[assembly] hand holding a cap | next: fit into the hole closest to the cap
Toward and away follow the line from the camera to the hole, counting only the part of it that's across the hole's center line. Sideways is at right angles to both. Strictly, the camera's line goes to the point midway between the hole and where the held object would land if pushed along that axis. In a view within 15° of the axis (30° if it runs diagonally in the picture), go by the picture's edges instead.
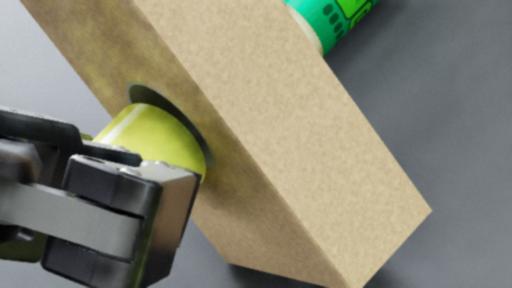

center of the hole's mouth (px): (170, 126)
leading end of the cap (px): (162, 146)
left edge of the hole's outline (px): (130, 86)
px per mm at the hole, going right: 3.5
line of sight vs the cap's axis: 56°
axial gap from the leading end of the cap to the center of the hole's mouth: 4 mm
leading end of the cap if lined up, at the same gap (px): (160, 136)
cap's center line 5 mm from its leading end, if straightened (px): (150, 158)
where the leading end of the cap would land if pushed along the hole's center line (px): (172, 136)
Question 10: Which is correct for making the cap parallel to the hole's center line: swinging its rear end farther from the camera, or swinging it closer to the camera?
farther
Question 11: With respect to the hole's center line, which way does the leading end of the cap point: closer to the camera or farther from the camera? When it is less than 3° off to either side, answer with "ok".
farther
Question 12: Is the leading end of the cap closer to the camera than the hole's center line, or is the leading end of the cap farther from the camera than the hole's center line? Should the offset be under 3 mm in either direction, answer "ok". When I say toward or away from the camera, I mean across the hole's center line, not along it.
farther
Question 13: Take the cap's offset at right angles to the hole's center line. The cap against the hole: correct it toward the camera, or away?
toward the camera
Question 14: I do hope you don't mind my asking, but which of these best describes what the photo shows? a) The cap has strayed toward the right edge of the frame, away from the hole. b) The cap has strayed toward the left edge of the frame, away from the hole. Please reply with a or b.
a
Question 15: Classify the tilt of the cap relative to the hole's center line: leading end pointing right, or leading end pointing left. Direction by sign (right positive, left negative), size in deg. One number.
0
